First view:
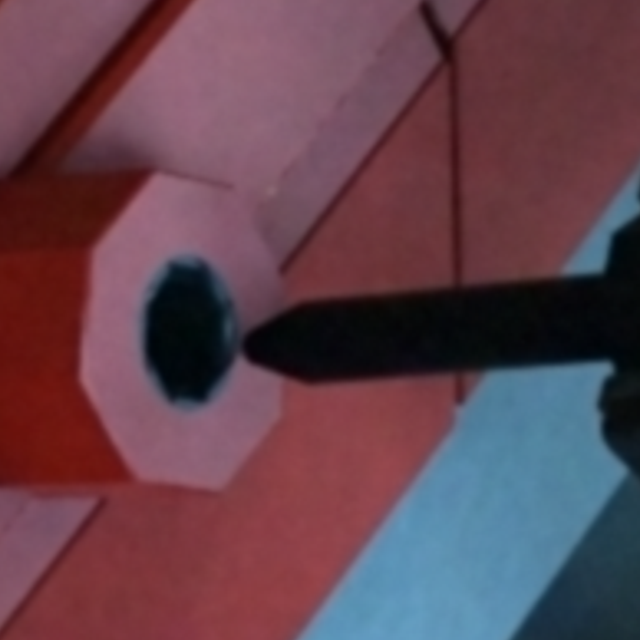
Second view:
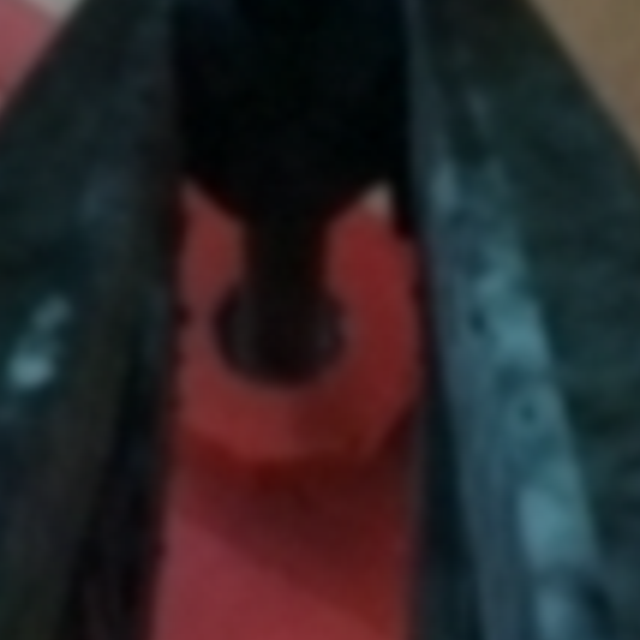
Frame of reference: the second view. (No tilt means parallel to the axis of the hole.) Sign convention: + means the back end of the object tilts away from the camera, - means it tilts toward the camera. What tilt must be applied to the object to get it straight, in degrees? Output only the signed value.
-8

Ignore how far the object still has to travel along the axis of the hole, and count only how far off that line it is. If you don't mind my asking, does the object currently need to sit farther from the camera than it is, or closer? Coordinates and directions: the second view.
farther

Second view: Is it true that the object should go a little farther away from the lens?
Yes

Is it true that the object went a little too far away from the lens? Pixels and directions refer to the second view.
No
